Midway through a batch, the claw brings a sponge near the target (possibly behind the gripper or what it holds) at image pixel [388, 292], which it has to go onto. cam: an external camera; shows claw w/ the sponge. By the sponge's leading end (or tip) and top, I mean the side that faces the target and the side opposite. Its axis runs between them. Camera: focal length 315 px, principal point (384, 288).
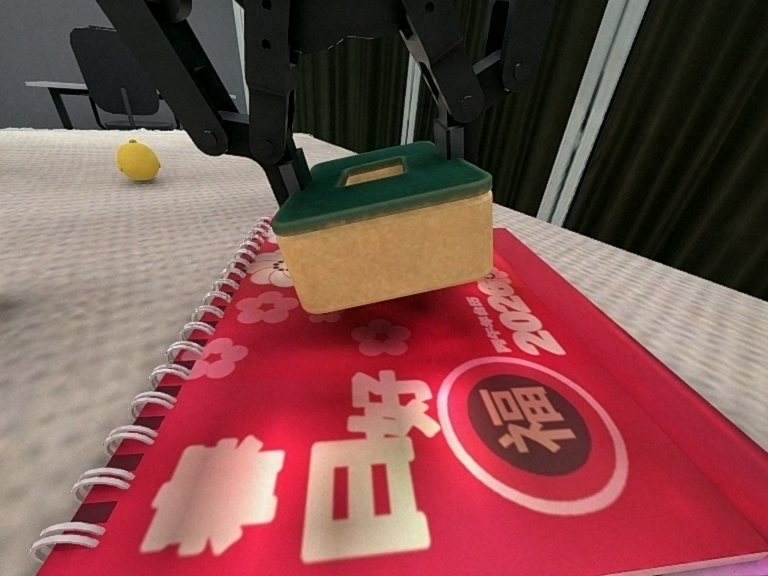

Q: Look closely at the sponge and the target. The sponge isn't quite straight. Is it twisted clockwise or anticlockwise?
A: clockwise
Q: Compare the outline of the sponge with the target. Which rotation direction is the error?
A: Clockwise
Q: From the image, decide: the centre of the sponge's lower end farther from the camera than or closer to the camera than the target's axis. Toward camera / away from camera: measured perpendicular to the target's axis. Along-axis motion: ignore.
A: Farther
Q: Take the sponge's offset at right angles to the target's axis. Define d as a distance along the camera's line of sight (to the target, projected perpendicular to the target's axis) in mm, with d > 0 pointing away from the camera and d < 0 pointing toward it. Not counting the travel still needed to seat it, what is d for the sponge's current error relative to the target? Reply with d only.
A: 19.8
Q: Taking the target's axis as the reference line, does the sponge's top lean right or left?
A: Left
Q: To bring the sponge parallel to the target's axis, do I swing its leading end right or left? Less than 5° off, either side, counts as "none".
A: Left
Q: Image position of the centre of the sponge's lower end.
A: (387, 237)
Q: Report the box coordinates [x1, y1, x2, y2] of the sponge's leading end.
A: [300, 194, 502, 319]
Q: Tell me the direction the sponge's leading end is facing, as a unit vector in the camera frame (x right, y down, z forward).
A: [0.18, 0.84, 0.51]
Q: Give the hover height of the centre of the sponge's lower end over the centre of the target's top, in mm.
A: 19.0 mm
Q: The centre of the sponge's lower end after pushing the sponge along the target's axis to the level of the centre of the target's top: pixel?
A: (384, 272)
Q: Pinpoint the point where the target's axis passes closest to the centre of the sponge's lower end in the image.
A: (391, 255)
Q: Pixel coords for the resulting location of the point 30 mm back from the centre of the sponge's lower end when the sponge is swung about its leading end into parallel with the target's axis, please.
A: (392, 173)
